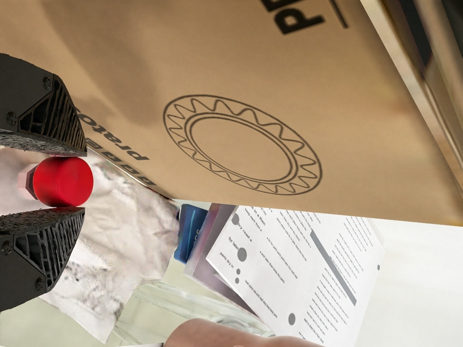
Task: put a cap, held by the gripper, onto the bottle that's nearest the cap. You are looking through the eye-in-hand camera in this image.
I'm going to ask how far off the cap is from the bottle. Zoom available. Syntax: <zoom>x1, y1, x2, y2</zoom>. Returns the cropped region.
<zoom>0, 140, 100, 240</zoom>
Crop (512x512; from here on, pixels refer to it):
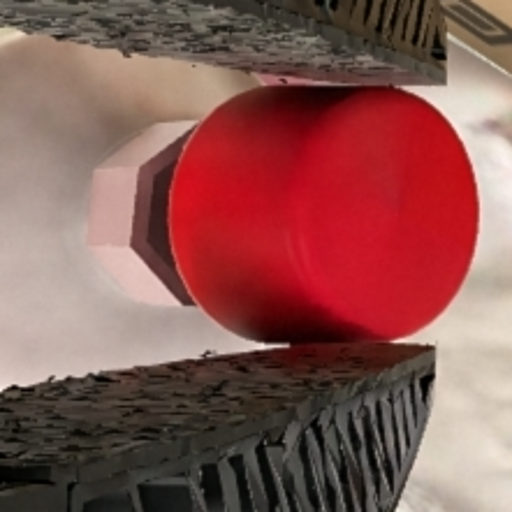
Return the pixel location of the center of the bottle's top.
[233, 214]
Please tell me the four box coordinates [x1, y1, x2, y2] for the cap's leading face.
[158, 85, 364, 343]
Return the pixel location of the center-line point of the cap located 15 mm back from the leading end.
[394, 213]
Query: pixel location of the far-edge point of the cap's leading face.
[364, 217]
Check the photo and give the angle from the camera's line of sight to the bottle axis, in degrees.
21.1°
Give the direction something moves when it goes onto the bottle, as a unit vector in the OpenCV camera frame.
[-0.72, 0.01, 0.69]
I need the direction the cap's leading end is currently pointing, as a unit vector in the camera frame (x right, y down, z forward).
[-0.93, 0.01, 0.37]
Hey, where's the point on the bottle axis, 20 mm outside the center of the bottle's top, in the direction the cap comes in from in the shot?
[323, 216]
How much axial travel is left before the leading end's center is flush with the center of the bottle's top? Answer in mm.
7.3 mm
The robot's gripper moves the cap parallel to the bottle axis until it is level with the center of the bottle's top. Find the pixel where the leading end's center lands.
[236, 214]
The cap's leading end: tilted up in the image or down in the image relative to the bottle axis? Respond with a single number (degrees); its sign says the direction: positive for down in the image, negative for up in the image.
1.0
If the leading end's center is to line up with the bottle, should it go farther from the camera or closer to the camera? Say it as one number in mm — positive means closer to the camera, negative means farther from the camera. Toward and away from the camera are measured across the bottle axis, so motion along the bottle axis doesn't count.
0.3
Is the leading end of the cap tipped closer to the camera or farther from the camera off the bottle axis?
Closer
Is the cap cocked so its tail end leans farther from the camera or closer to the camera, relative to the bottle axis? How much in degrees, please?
Farther, 21.8°
